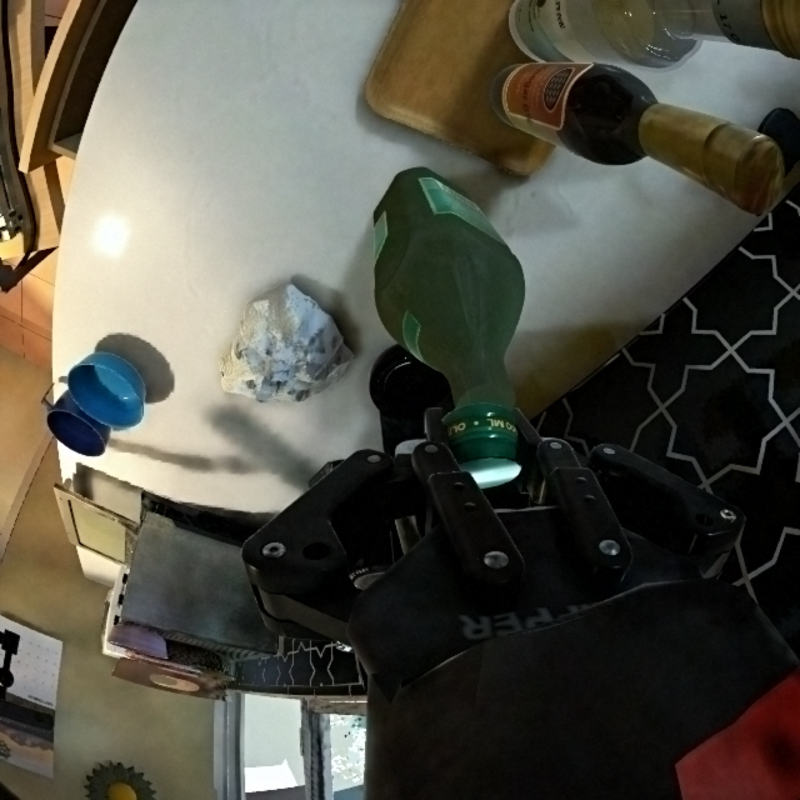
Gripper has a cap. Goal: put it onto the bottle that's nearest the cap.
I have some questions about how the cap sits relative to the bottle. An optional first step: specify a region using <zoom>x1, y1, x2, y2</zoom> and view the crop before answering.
<zoom>400, 350, 540, 490</zoom>
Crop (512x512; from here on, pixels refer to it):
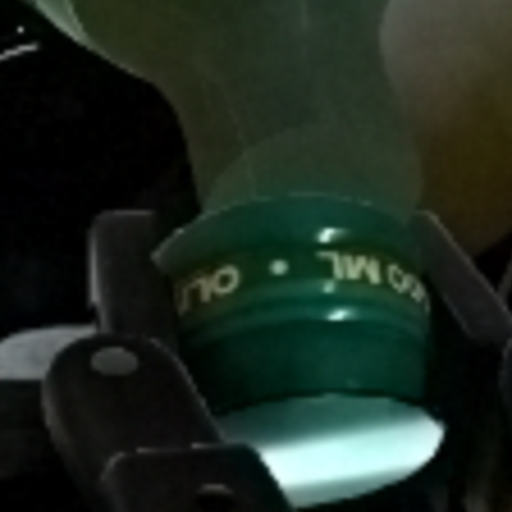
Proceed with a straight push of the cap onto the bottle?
Not yet. Tilt the cap's tail end 6.3 deg right and 7.6 deg towards the camera, pivoting on its leading end. Shift the cap 0.54 cm right and 0.36 cm towards the camera. Then push it straight on.
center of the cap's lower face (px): (282, 265)
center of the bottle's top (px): (314, 202)
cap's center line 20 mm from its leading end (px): (301, 428)
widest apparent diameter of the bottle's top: 226 px
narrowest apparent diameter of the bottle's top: 146 px
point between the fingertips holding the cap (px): (257, 285)
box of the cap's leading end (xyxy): [144, 186, 418, 332]
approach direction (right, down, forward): [-0.07, -0.72, 0.69]
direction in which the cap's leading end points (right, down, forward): [0.00, -0.82, 0.57]
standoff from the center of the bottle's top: 0.45 cm
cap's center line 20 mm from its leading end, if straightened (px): (318, 412)
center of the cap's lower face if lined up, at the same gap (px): (323, 232)
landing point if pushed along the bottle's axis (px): (274, 235)
